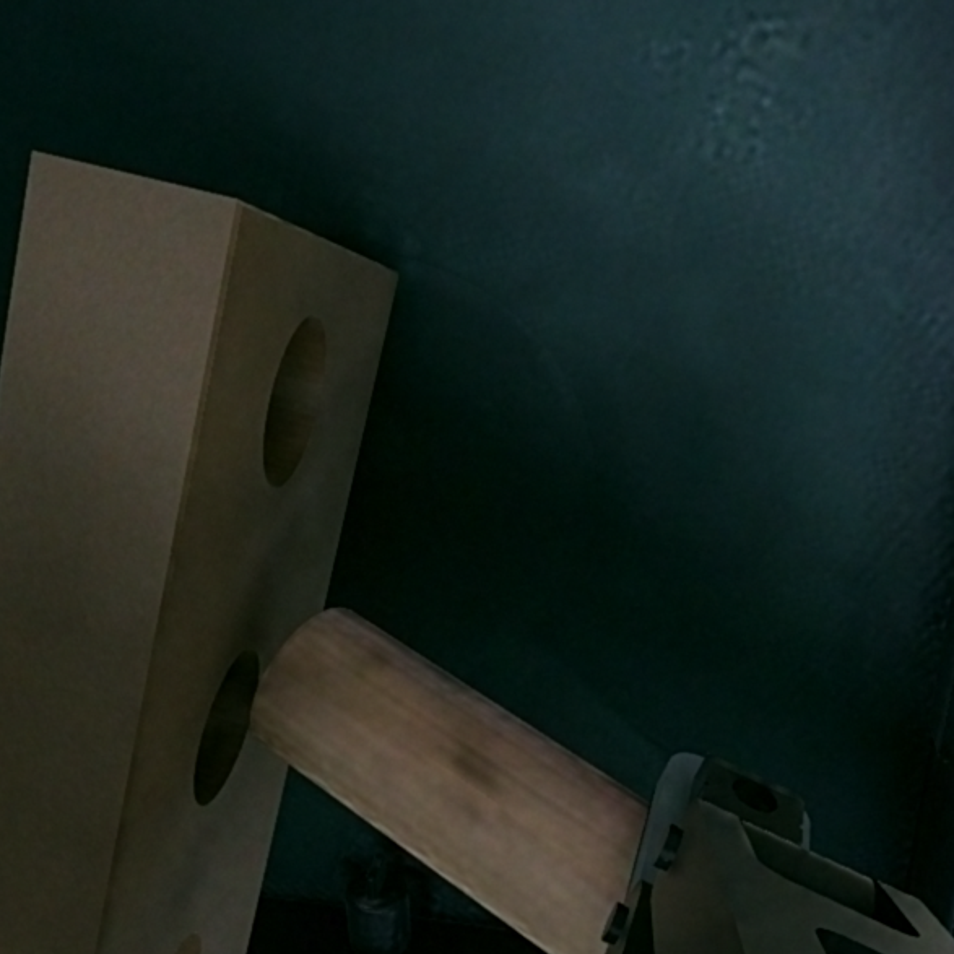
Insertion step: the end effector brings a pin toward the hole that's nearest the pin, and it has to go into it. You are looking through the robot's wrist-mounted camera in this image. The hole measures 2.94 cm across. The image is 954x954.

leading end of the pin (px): (301, 672)
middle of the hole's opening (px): (228, 726)
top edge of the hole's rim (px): (253, 648)
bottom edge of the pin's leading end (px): (258, 740)
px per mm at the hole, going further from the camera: 1.5
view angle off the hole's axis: 75°
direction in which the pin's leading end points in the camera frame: [-0.79, -0.49, 0.36]
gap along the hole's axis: 11.6 mm
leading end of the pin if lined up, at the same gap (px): (288, 744)
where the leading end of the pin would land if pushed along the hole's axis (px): (239, 654)

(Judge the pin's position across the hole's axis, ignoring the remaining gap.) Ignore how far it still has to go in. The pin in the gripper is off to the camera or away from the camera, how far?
To the camera, 7.6 mm.

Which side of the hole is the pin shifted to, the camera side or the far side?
The camera side, 7.6 mm.

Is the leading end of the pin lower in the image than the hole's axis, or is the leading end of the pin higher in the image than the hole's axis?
higher

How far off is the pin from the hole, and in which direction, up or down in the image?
12.6 mm up

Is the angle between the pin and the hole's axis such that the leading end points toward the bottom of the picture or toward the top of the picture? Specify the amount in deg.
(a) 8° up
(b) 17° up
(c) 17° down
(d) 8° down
b

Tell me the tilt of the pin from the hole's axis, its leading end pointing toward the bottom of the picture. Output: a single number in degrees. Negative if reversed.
-17

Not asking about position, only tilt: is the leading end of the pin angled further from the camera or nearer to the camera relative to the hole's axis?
further

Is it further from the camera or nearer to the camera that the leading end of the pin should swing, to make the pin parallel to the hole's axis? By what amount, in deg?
nearer, 13°
